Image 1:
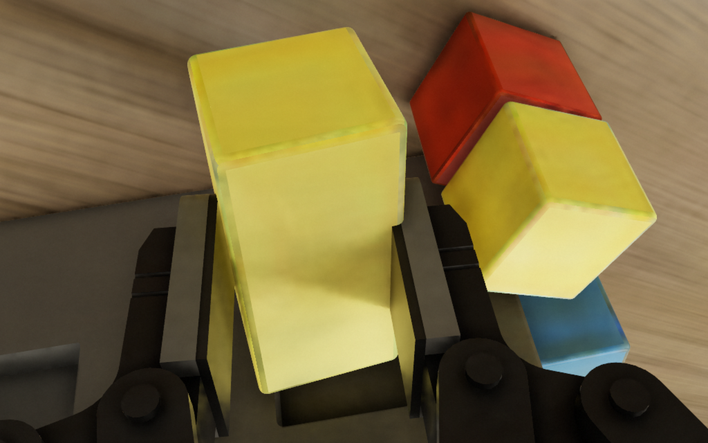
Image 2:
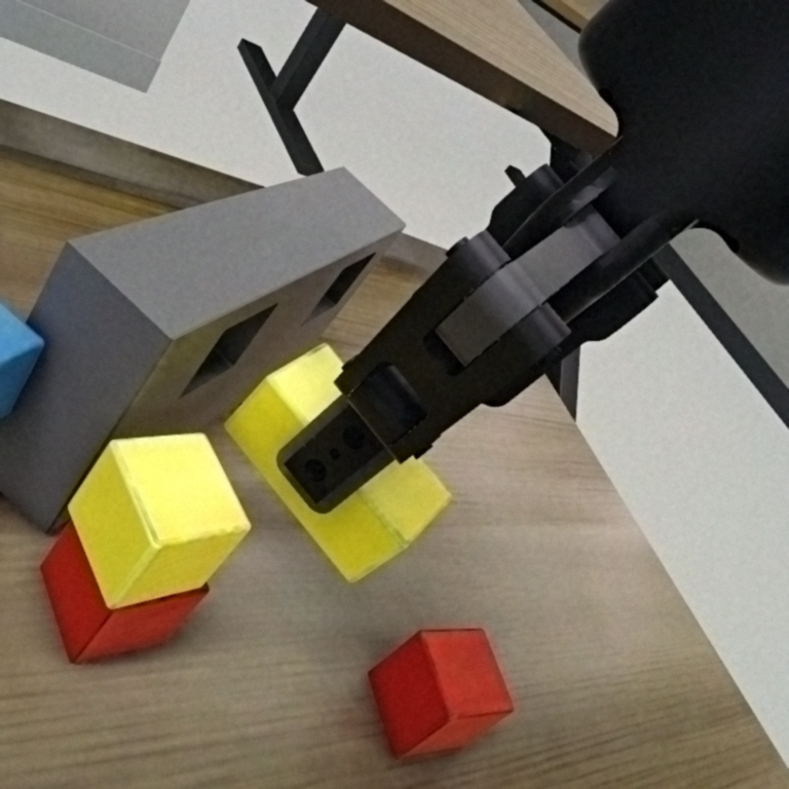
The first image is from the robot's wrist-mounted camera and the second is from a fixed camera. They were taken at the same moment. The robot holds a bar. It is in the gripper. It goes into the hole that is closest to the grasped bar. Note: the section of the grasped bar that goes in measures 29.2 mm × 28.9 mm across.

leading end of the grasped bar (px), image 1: (313, 324)
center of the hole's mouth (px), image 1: (336, 356)
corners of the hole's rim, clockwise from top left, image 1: (267, 311), (389, 291), (412, 405), (277, 428)
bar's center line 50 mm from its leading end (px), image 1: (296, 142)
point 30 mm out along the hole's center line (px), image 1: (322, 285)
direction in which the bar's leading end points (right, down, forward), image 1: [0.02, 0.70, 0.71]
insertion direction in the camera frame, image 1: [0.07, 0.61, 0.79]
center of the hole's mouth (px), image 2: (229, 350)
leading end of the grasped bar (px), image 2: (274, 382)
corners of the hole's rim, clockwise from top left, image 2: (224, 330), (279, 301), (233, 366), (176, 400)
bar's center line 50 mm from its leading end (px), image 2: (379, 511)
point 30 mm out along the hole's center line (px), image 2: (302, 418)
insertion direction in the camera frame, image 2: [-0.73, -0.68, 0.04]
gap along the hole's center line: 16.1 mm
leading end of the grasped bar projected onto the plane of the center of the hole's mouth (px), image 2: (235, 346)
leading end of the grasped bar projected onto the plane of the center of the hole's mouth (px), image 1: (322, 359)
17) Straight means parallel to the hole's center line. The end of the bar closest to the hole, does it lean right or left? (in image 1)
It leans left.
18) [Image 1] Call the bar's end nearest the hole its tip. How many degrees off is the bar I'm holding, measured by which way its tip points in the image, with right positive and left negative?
-4°
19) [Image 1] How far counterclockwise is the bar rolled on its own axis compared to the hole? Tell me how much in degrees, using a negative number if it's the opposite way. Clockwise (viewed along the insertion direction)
+9
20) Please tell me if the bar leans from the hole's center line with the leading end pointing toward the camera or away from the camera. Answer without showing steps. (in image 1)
toward
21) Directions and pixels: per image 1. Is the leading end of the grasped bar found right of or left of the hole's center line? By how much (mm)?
left, 3.4 mm
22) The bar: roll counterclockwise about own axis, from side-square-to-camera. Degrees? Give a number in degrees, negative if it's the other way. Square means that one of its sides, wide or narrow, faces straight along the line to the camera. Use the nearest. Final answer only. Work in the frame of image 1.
+10
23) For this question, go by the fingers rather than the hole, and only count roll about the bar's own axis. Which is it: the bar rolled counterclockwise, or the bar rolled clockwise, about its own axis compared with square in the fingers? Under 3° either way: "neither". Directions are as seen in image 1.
counterclockwise
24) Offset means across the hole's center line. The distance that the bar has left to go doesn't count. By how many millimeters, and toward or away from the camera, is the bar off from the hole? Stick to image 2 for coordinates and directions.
2.7 mm away from the camera.
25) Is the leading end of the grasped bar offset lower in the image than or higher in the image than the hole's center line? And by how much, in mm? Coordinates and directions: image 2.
higher, 2.1 mm
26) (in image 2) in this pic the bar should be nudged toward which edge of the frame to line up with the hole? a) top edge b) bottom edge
b
